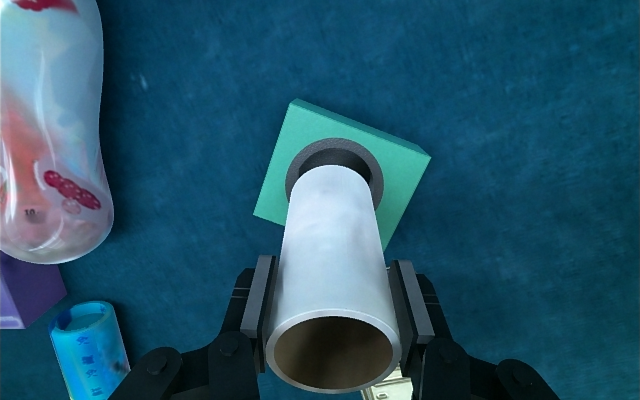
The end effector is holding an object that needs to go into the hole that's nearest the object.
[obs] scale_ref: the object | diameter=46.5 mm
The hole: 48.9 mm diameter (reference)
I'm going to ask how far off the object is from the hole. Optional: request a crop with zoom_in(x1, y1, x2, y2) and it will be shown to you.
zoom_in(180, 50, 530, 400)
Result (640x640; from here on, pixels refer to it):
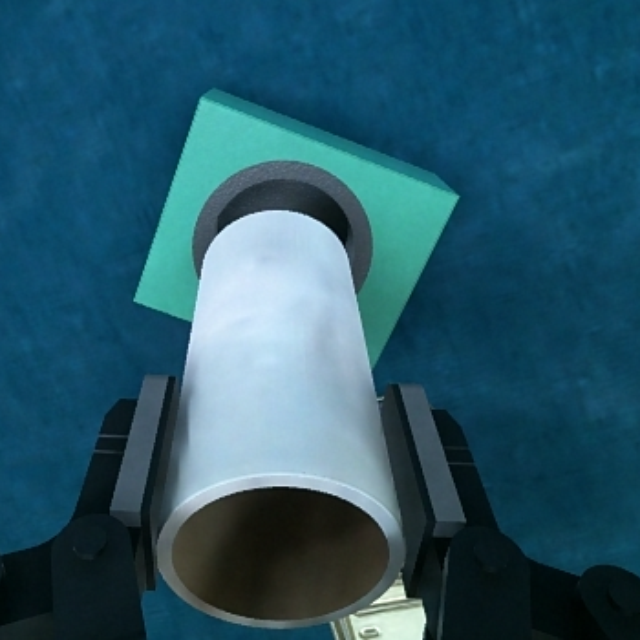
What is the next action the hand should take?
Tilt the object's tail end 11.9 degrees closer to the camera, pivoting on its leading end. Shift the object 1.7 mm right and 3.1 mm closer to the camera. Then guide it straight in.
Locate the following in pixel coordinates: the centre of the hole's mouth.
(281, 251)
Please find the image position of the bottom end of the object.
(275, 277)
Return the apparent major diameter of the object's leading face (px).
148
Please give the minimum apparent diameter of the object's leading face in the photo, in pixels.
125
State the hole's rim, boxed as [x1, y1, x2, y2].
[210, 179, 354, 317]
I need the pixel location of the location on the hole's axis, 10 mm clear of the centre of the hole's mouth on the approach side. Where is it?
(281, 260)
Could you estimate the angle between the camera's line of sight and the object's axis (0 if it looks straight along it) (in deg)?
32.5
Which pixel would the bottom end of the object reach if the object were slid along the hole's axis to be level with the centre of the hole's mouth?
(276, 259)
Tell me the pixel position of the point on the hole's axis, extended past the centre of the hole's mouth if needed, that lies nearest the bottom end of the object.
(281, 268)
